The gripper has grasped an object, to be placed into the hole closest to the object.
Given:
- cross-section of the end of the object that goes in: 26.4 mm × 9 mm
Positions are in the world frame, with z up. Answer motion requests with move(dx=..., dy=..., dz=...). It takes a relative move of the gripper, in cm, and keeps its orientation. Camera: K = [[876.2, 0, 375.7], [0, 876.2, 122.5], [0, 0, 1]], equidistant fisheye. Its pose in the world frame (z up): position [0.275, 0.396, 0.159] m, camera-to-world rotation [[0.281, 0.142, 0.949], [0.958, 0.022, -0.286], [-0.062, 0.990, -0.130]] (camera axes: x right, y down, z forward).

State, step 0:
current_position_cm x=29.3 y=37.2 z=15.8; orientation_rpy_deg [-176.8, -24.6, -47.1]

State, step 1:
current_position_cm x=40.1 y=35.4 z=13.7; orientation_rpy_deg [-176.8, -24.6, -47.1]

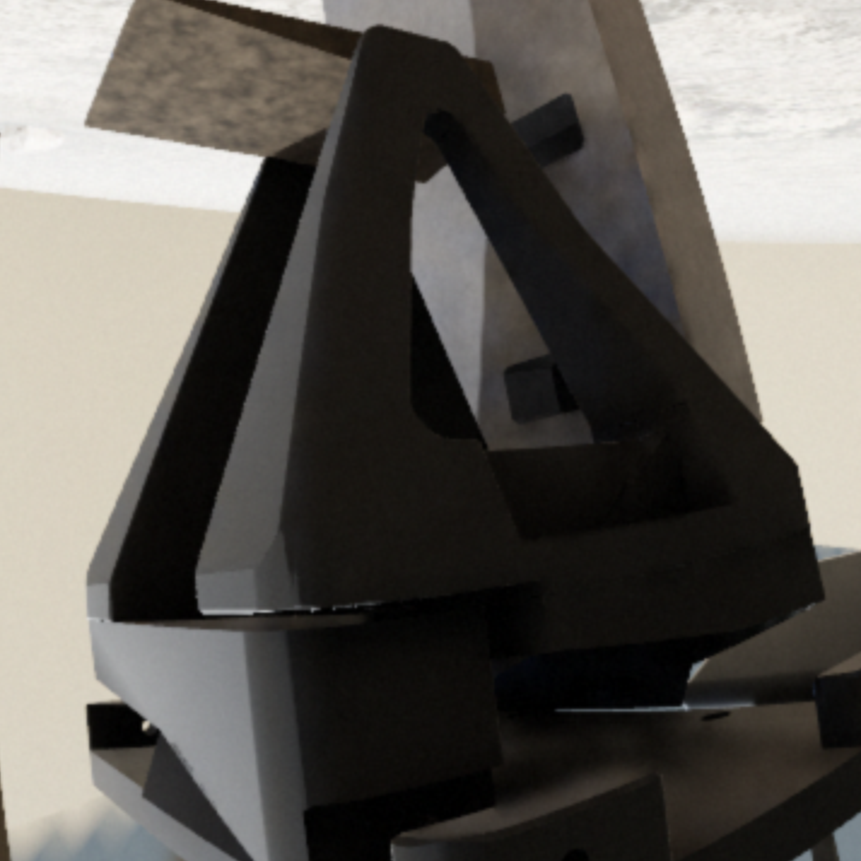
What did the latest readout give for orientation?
[-176.8, -24.6, -47.1]

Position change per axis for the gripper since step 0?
x=10.8 y=-1.8 z=-2.1

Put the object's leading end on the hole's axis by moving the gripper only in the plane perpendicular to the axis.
move(dx=0.0, dy=0.0, dz=0.2)
